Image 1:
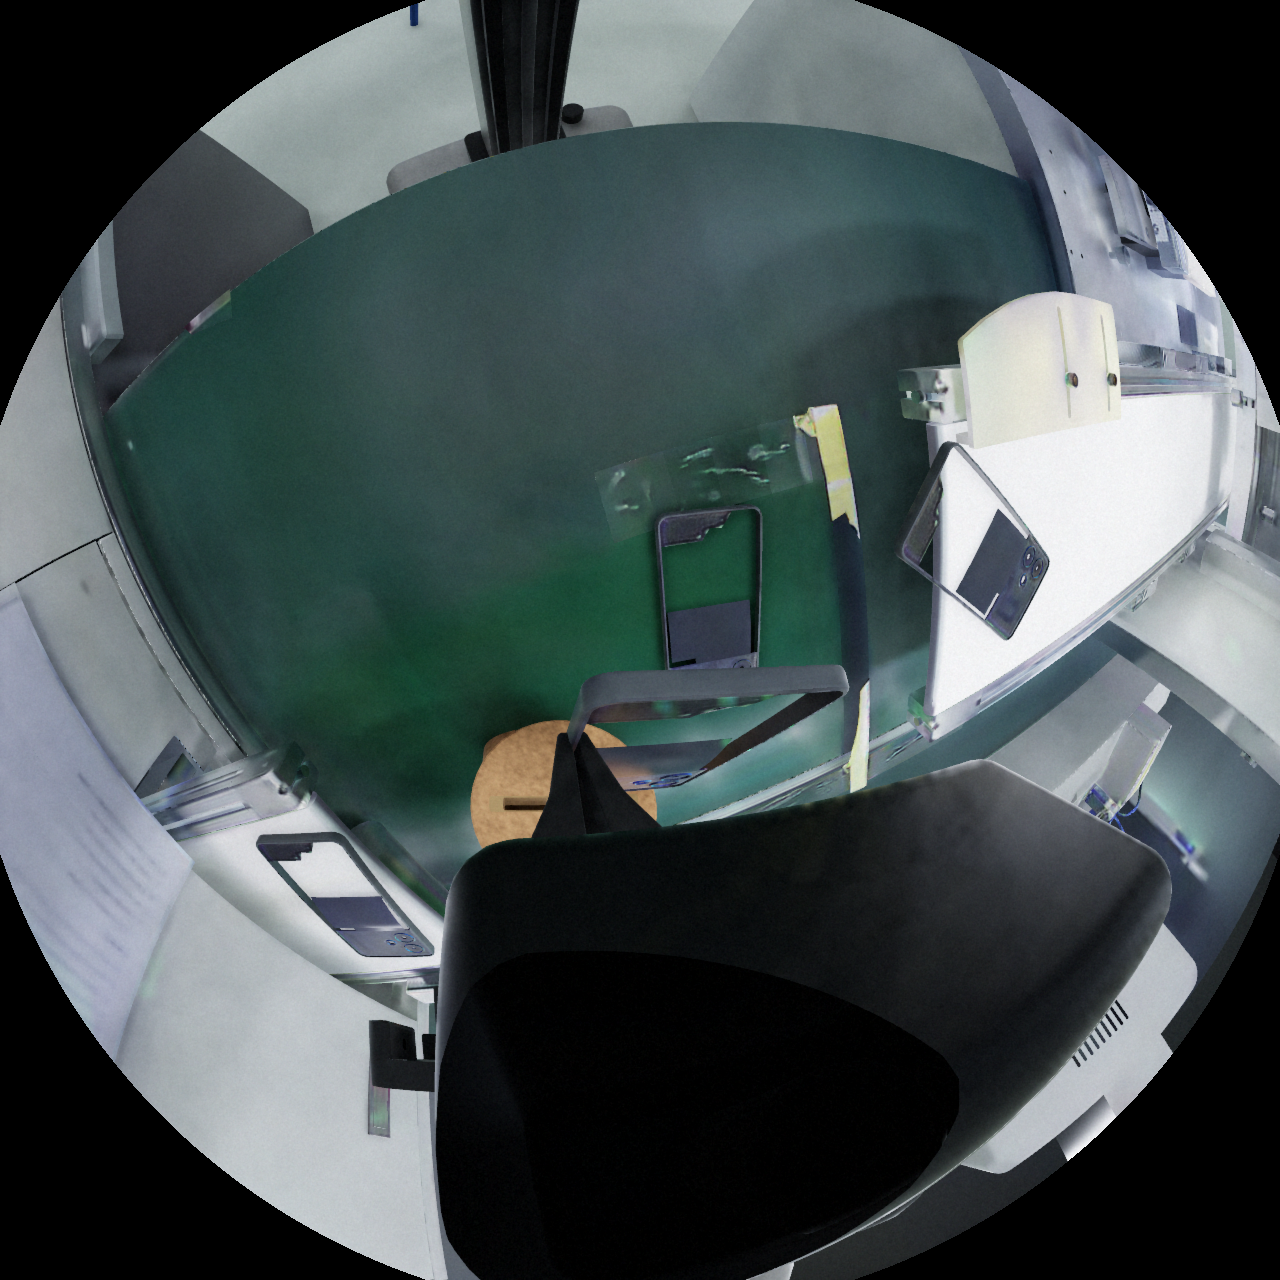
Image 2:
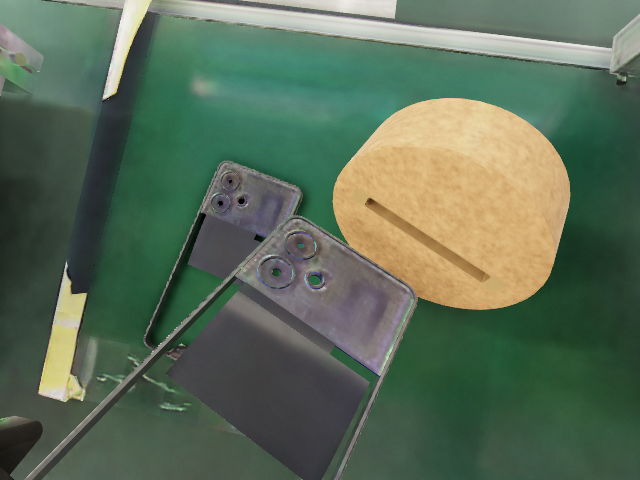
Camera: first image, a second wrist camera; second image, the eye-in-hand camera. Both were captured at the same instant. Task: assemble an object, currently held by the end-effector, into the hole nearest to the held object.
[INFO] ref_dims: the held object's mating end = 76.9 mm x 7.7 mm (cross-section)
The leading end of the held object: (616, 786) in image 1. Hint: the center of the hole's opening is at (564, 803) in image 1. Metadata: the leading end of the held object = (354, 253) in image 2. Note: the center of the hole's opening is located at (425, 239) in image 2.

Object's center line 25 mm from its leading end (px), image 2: (331, 286)

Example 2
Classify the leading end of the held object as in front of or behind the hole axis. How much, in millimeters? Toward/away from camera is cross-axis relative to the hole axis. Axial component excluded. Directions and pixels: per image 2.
2 mm in front

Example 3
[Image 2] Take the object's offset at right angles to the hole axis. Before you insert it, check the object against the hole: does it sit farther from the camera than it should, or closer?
Closer
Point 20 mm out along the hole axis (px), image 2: (410, 265)
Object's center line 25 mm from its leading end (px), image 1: (625, 778)
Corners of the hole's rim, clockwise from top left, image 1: (503, 797), (624, 795), (625, 807), (503, 810)

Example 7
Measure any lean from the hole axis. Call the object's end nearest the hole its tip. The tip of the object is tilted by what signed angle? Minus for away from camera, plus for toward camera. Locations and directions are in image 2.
-9°

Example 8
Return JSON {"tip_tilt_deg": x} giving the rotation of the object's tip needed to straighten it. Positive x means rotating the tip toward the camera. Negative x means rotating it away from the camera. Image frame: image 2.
{"tip_tilt_deg": 9}

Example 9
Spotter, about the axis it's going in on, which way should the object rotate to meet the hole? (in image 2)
Clockwise

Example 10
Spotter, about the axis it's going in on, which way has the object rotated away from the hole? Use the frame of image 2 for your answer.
Counterclockwise
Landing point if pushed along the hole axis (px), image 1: (608, 802)
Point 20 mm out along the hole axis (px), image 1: (566, 794)

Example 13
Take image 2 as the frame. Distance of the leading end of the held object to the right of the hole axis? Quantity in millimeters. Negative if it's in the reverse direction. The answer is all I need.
-28
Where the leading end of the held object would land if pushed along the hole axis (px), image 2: (382, 211)
